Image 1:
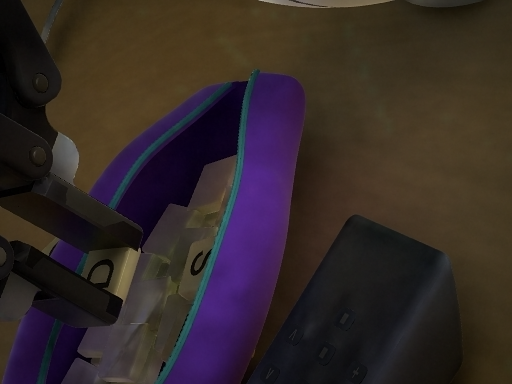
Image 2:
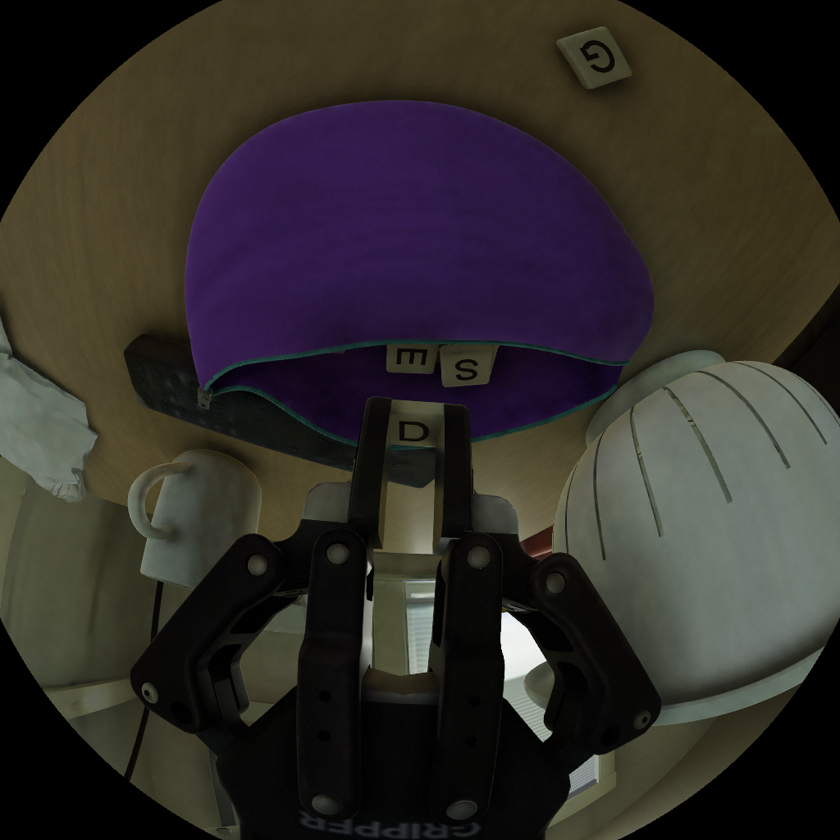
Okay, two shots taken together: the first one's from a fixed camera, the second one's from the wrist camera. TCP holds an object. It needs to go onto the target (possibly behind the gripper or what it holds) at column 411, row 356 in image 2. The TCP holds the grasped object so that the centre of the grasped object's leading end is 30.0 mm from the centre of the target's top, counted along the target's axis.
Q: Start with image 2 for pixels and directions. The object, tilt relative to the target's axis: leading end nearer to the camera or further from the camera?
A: Nearer
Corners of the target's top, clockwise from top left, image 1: (180, 302), (221, 300), (198, 359), (157, 359)
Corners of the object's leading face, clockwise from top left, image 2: (383, 397), (449, 402), (441, 436), (385, 432)
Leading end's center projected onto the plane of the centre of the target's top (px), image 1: (185, 330)
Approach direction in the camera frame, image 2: [-0.05, -0.81, 0.59]
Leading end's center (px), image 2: (415, 418)
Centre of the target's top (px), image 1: (189, 330)

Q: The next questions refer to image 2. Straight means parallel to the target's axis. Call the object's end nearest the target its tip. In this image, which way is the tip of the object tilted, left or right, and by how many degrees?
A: Right, 4.9 degrees

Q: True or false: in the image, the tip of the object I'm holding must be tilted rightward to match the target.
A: False
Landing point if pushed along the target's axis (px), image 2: (412, 353)

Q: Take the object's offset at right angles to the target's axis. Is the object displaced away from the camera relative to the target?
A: No

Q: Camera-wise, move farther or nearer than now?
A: Farther
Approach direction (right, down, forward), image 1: [0.66, 0.52, 0.54]
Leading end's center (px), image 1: (112, 280)
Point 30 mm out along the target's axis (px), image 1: (115, 280)
